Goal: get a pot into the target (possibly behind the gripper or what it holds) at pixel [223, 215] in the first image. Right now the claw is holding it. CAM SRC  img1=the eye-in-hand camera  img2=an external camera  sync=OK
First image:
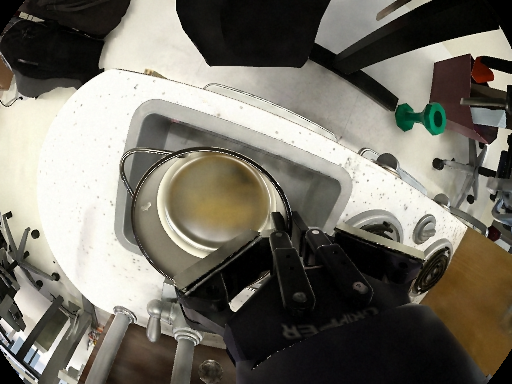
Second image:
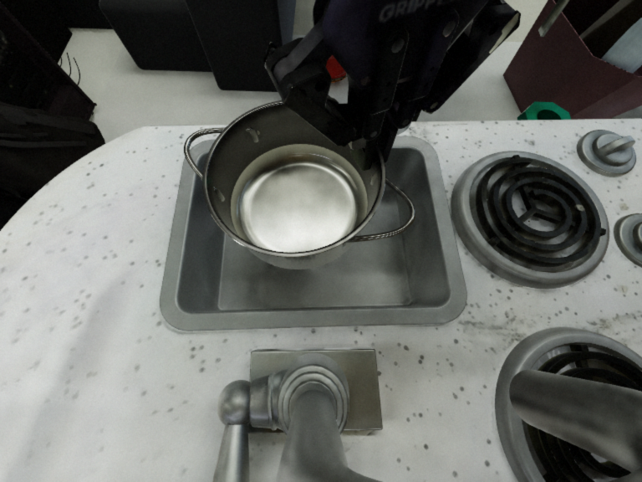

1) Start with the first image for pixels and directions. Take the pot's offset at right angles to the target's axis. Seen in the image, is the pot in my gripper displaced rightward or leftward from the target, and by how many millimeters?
Leftward, 9.3 mm
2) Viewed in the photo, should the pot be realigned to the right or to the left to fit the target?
Right
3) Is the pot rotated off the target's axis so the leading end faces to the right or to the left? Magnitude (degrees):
0°
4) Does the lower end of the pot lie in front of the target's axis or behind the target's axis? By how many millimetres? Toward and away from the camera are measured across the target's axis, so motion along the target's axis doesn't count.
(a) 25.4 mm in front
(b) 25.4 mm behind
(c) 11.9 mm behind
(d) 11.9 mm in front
d
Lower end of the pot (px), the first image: (216, 204)
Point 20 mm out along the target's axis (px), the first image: (222, 224)
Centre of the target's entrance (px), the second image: (312, 220)
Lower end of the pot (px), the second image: (300, 208)
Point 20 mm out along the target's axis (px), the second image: (312, 210)
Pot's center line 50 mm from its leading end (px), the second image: (296, 178)
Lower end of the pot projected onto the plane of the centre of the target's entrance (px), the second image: (301, 210)
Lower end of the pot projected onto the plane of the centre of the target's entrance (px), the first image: (217, 203)
